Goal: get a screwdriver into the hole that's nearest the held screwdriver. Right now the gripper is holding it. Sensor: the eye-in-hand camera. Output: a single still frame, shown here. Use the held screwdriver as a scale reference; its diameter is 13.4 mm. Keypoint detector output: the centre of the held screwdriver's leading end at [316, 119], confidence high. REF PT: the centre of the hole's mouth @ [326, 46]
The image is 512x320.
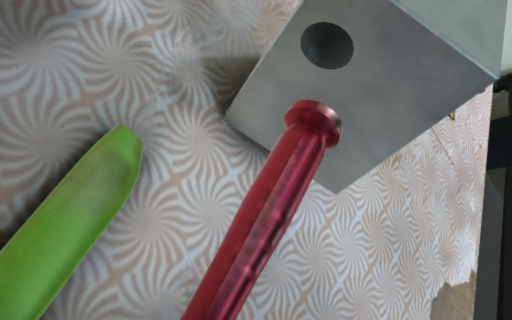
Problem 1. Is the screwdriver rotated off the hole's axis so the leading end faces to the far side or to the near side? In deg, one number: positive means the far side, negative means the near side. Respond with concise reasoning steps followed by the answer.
If it were straight, the screwdriver would be seen about 45° from end-on
It's seen about 50° from end-on
Its back end leans 50 - 45 = 5° to the far side, so its leading end points to the near side
Answer: -5
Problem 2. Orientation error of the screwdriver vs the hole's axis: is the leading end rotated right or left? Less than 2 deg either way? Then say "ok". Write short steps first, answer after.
Leading end at [316, 119]
50 mm back along its center line: [210, 315]
If it were straight, that would be at [227, 315]
The difference has a component of 15.6 px left
At about 5.89 px/mm, that's 15.6 / 5.89 = 2.6 mm
Its back end leans asin(2.6 / 50) = 3° that way, so its leading end points right
Answer: right
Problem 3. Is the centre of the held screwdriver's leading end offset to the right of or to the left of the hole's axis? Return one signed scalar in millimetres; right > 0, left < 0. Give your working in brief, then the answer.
Leading end at [316, 119], hole at [326, 46]
Gap along the axis ≈ 25.5 mm
Pushed straight in, it lands at [345, 55]
Its miss has a component of 20.9 px right
Scale that way ≈ 3.81 px/mm
Offset = 20.9 / 3.81 = 5.5 mm
Answer: 5.5
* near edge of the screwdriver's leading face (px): [325, 101]
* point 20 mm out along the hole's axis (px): [302, 93]
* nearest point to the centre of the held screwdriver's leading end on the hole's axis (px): [295, 108]
